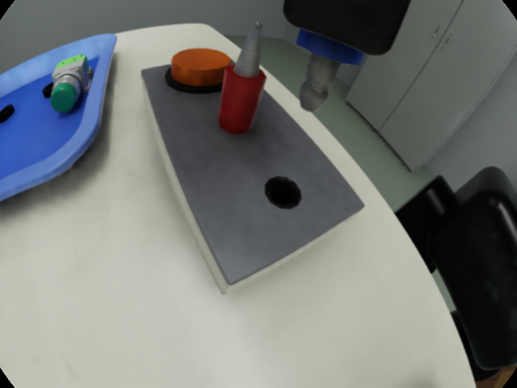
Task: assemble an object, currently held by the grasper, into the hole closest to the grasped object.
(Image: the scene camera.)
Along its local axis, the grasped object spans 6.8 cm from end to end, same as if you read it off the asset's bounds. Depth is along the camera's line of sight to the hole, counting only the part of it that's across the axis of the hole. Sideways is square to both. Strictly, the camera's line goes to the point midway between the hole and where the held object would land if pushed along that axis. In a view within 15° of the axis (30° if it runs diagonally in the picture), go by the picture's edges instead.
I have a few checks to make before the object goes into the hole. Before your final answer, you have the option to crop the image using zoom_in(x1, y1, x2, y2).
zoom_in(180, 10, 430, 260)
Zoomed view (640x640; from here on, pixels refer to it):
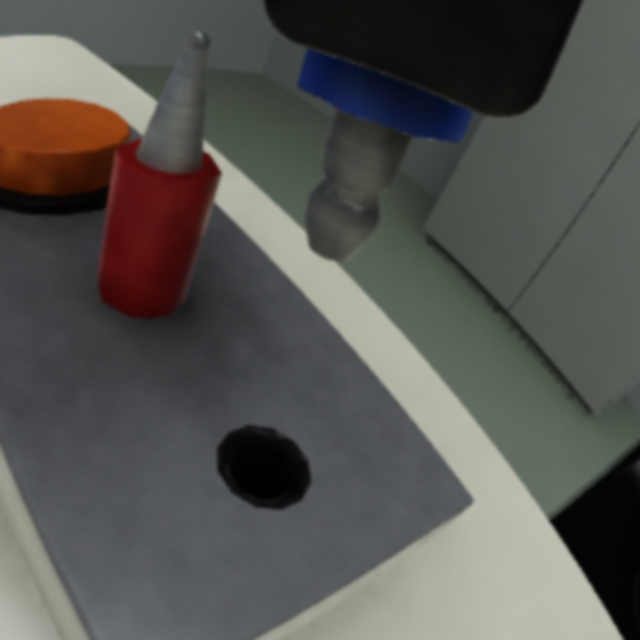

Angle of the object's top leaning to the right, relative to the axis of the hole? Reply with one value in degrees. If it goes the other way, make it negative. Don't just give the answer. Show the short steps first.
Leading end at (328, 250)
10 mm back along its center line: (355, 174)
If it were straight, that would be at (362, 177)
The difference has a component of 7.7 px to the left
At about 9.74 px/mm, that's 7.7 / 9.74 = 0.8 mm
Its top leans asin(0.8 / 10) = 5° that way, so its leading end points to the right
Final answer: -5

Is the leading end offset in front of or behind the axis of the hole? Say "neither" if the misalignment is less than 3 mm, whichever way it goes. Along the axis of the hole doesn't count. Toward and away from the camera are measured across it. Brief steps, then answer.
Leading end at (328, 250), hole at (264, 465)
Gap along the axis ≈ 35.0 mm
Pushed straight in, it lands at (242, 432)
Its miss has a component of 18.7 px away from the viewer
Scale that way ≈ 4.96 px/mm
Offset = 18.7 / 4.96 = 3.8 mm
Final answer: Behind

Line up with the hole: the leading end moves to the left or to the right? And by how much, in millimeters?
Right, 5.5 mm

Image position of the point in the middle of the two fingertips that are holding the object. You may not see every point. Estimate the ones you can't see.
(406, 58)

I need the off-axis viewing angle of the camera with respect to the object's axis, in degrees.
62°

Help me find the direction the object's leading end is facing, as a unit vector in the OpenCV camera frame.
[-0.16, 0.57, 0.80]
